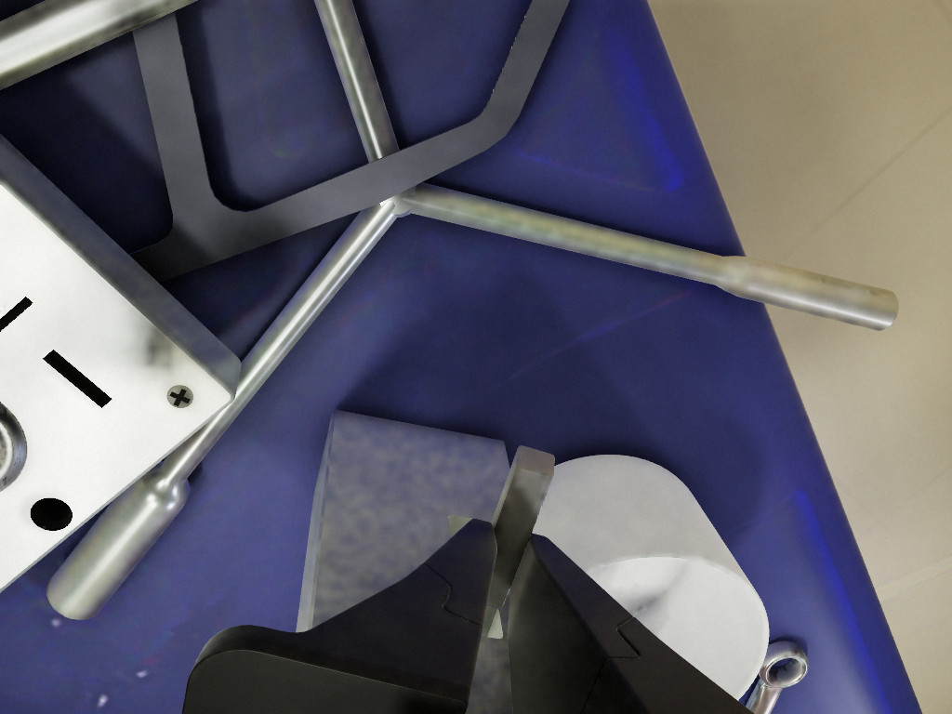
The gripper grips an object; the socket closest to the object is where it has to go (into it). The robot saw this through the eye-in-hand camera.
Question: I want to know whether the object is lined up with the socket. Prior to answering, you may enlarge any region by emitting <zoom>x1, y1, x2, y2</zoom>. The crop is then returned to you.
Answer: <zoom>380, 484, 610, 714</zoom>
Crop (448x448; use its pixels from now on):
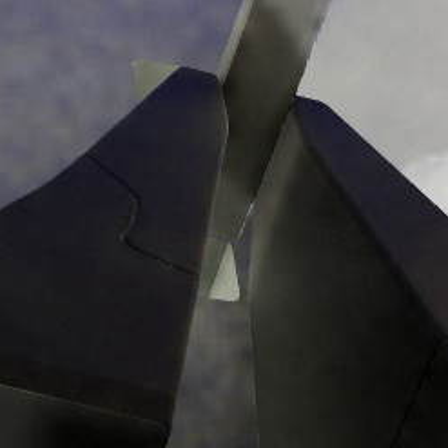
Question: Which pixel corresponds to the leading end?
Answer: (208, 209)
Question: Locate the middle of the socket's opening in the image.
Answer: (194, 264)
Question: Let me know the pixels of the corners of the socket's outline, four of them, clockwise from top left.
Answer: (149, 228), (231, 240), (240, 302), (155, 290)
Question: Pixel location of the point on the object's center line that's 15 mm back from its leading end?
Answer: (250, 98)
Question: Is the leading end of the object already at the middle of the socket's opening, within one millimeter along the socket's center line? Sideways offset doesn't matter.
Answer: No
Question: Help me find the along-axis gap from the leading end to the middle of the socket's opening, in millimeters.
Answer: 3.8
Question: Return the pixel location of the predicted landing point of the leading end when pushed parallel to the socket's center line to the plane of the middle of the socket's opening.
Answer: (198, 237)
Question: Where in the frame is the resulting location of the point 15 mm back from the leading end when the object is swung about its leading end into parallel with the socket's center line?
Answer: (249, 91)
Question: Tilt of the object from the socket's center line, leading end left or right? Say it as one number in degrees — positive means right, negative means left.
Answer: -1
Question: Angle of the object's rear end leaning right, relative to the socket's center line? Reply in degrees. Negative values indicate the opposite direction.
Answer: 1
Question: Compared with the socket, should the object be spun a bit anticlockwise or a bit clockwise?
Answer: anticlockwise
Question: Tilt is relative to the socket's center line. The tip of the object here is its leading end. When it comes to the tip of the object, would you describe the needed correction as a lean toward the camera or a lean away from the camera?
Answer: Toward
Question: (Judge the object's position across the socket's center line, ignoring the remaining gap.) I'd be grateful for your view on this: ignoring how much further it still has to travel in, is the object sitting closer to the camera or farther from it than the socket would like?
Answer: farther
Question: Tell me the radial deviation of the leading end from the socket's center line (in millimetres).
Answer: 4.1
